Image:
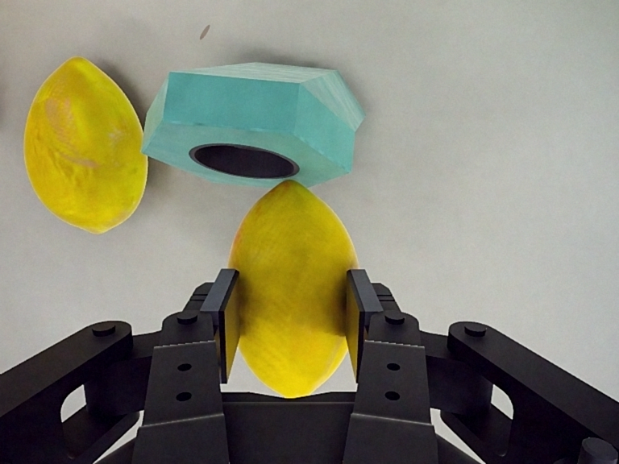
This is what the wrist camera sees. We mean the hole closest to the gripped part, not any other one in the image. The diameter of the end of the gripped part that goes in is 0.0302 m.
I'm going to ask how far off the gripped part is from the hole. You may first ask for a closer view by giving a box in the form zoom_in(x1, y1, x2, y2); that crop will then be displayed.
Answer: zoom_in(90, 100, 440, 450)
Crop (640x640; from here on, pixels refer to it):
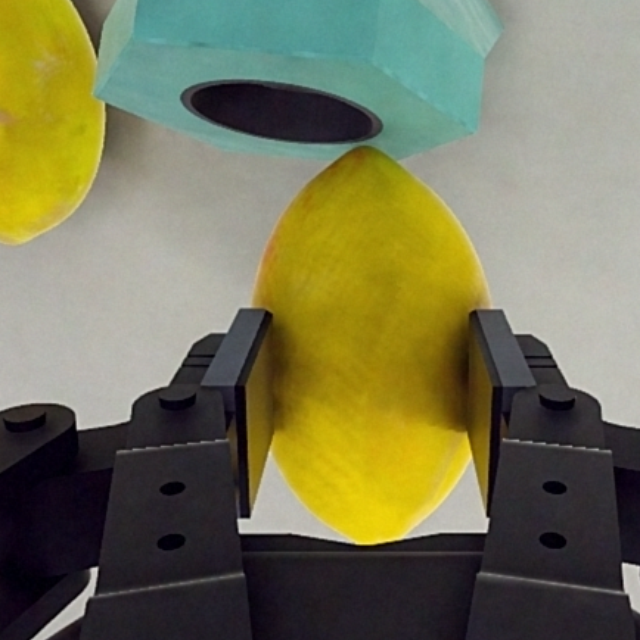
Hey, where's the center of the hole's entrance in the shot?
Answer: (283, 115)
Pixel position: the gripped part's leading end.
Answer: (363, 145)
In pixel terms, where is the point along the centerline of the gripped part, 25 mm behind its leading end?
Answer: (368, 269)
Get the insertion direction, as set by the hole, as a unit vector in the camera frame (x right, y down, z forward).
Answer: [0.10, -0.98, 0.16]
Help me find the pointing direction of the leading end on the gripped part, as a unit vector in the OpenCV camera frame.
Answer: [-0.03, -1.00, -0.02]
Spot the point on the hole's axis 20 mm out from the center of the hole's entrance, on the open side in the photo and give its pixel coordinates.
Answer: (270, 214)
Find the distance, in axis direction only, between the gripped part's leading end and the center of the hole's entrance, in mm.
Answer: 3.3
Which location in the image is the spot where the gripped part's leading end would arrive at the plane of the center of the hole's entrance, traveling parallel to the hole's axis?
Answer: (365, 129)
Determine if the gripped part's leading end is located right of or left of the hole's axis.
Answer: Right
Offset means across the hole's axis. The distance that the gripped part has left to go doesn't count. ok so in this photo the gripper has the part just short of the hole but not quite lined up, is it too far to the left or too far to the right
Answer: too far to the right
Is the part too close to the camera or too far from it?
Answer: Too far
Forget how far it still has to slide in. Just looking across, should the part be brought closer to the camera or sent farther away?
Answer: closer
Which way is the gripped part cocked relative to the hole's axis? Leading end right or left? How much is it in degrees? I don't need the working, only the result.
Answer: 8.7 degrees left
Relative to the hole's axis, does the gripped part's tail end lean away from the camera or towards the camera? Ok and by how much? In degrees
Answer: 9.2 degrees away
